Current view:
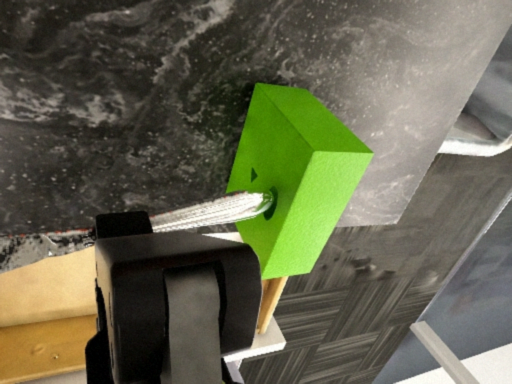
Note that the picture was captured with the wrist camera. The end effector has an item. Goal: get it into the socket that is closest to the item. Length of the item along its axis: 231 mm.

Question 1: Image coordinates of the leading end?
(272, 199)

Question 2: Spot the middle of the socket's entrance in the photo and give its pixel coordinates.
(270, 203)

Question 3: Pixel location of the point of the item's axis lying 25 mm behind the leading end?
(236, 205)

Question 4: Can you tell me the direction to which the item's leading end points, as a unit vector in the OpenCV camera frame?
[0.81, -0.13, 0.57]

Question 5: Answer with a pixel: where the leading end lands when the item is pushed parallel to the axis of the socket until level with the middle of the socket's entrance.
(272, 199)

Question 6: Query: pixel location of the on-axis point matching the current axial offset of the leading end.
(269, 203)

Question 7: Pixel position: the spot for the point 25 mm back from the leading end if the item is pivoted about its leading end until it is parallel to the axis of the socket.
(233, 200)

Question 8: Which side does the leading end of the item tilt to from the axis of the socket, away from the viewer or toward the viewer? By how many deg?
8.4° away

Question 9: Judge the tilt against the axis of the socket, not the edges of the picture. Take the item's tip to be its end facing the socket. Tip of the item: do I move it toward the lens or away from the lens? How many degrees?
Toward the lens, 8.4°

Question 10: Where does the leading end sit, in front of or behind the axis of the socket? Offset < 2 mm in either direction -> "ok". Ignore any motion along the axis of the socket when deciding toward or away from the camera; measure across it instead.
in front

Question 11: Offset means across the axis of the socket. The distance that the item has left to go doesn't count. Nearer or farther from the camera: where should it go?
farther

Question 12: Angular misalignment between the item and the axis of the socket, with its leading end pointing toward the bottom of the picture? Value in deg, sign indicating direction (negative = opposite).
-6.7

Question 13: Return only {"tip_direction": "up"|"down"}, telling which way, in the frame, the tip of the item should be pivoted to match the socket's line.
{"tip_direction": "down"}
